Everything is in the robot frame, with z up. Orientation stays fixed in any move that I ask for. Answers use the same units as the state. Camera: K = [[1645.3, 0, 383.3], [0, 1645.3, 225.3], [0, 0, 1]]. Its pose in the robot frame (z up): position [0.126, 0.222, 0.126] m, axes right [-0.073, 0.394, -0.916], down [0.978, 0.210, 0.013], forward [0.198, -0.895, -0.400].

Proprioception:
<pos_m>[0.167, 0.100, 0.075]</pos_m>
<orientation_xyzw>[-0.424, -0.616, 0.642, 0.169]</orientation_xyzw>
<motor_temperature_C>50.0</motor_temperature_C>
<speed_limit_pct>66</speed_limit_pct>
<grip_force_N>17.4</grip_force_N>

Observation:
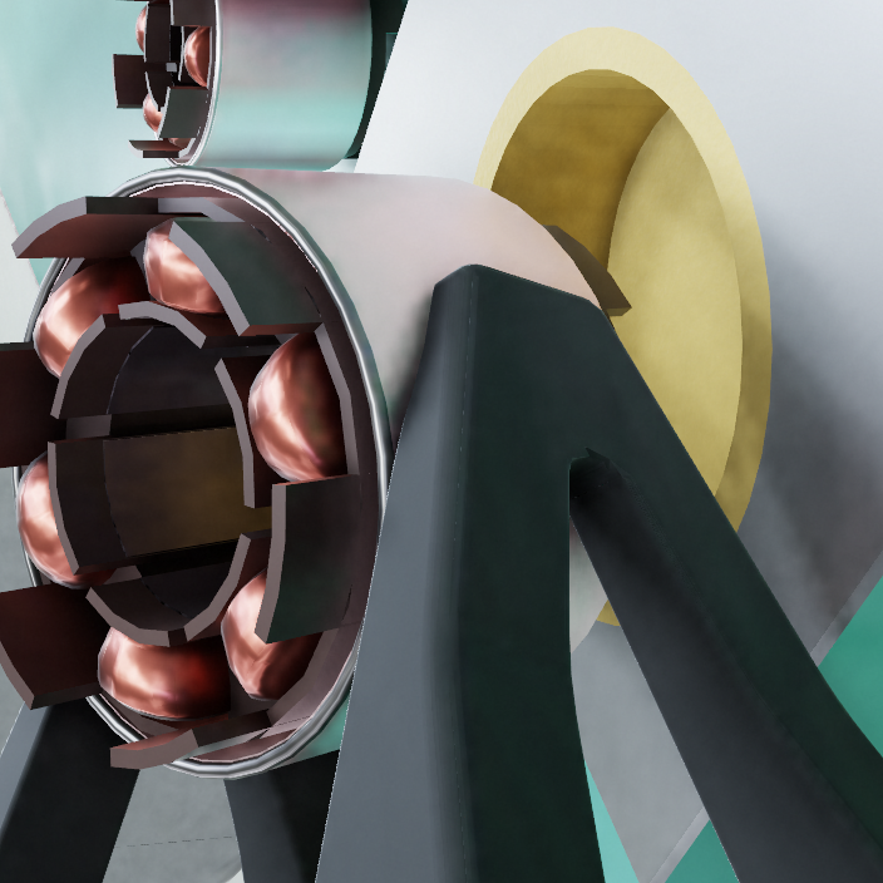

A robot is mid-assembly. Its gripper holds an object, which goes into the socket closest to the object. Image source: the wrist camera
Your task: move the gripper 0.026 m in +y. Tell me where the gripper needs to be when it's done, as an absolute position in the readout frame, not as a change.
[0.167, 0.126, 0.075]

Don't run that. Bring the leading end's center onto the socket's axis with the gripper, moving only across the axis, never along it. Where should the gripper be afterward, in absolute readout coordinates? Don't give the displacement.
[0.160, 0.093, 0.075]
